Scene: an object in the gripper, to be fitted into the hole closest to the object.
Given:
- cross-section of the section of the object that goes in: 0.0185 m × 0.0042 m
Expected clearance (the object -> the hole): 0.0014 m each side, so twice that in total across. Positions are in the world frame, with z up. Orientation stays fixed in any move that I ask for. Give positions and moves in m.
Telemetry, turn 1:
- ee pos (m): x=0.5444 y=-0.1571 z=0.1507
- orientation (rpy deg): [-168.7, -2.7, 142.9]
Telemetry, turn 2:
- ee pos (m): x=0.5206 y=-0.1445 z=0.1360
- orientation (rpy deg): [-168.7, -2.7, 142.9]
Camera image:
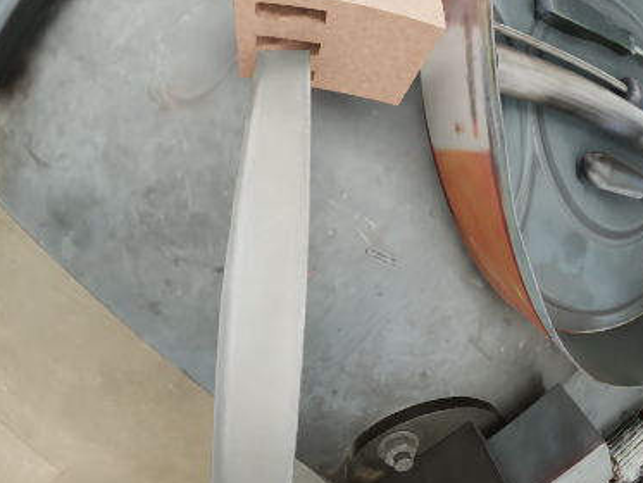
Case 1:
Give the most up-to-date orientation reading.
[-168.7, -2.7, 142.9]
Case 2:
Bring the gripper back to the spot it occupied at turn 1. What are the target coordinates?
x=0.5444 y=-0.1571 z=0.1507
